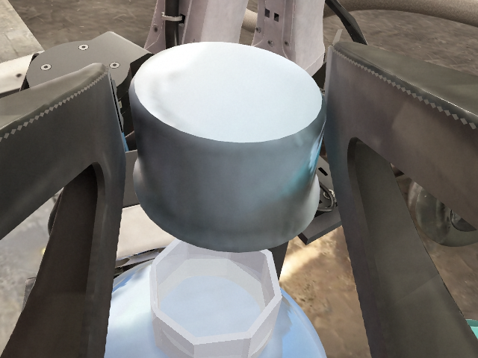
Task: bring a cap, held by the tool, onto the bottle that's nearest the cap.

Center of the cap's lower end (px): (227, 182)
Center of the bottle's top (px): (216, 280)
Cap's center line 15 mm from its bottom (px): (233, 115)
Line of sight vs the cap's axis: 47 deg
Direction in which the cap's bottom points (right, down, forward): [-0.09, 0.73, 0.68]
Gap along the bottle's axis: 22 mm
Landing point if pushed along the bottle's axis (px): (221, 249)

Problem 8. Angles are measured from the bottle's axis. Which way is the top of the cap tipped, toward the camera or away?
away

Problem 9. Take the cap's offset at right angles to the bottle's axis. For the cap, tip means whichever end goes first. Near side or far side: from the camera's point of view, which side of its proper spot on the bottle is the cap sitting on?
Far side
